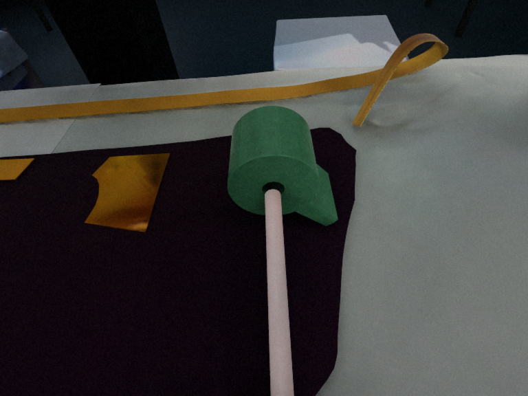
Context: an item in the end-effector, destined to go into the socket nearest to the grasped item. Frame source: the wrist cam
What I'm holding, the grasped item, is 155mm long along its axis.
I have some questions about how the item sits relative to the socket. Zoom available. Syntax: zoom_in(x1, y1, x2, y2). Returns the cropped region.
zoom_in(220, 150, 320, 250)
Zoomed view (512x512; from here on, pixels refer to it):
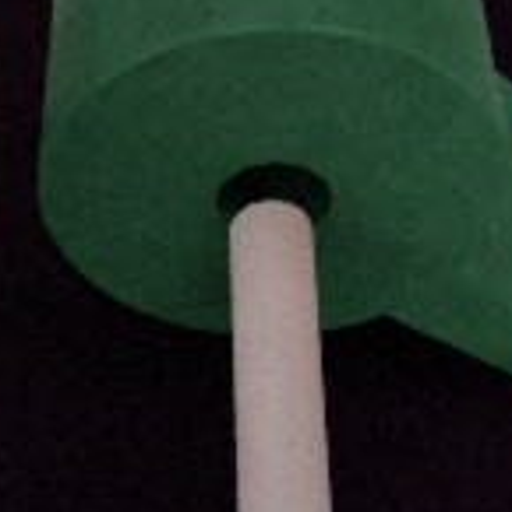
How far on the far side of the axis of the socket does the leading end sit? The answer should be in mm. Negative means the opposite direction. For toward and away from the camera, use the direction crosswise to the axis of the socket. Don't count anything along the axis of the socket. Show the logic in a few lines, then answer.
Leading end at (270, 219), socket at (274, 201)
Gap along the axis ≈ 2.3 mm
Pushed straight in, it lands at (269, 202)
Its miss has a component of 0.9 px away from the camera
Scale that way ≈ 6.11 px/mm
Offset = 0.9 / 6.11 = 0.1 mm
Answer: 0.1
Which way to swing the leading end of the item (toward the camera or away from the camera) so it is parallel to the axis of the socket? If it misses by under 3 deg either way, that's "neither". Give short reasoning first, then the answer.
If it were straight, the item would be seen about 50° from end-on
It's seen about 56° from end-on
Its tail end leans 56 - 50 = 6° away from the camera, so its leading end points toward the camera
Answer: away
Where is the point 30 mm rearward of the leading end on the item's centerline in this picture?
(283, 482)
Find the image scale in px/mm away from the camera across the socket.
6.1
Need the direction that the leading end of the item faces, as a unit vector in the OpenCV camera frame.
[-0.02, -0.84, 0.54]
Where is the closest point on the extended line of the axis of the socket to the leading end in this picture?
(275, 218)
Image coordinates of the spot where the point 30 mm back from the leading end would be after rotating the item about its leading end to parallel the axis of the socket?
(281, 466)
